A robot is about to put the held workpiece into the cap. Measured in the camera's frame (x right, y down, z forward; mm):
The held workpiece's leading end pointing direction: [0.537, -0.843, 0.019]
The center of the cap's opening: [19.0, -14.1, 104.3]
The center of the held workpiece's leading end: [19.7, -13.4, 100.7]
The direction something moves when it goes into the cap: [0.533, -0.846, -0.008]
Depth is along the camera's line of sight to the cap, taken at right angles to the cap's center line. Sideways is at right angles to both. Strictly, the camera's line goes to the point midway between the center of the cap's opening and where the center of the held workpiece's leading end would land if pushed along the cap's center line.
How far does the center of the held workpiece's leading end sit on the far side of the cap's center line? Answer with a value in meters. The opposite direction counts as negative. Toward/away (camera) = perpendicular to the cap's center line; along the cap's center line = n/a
-0.003
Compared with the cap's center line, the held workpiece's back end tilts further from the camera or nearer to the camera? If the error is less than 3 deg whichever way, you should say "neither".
neither
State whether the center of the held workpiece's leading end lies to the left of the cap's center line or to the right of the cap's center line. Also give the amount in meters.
0.001 m right
